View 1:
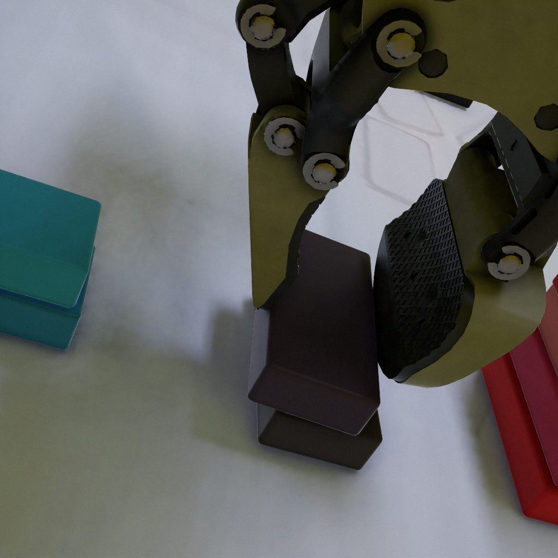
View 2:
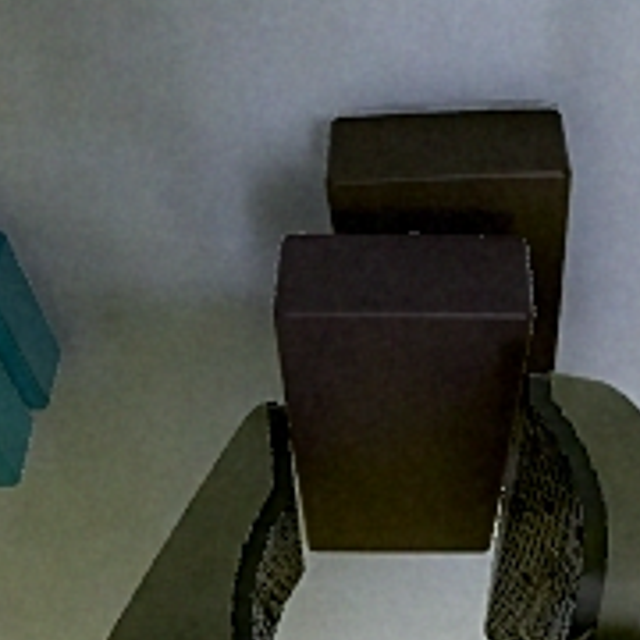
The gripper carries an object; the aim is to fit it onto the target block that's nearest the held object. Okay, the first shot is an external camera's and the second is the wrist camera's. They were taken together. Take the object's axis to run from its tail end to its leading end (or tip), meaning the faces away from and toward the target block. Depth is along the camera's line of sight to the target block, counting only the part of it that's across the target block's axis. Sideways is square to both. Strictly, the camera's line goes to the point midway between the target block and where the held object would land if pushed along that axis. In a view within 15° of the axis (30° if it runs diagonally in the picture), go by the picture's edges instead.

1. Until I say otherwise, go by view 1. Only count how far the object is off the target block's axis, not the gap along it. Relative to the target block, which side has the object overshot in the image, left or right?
Left
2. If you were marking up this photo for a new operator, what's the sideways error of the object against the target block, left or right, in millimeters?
Left, 5 mm
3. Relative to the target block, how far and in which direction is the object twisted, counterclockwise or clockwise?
It's twisted 4° clockwise.
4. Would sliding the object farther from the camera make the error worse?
No
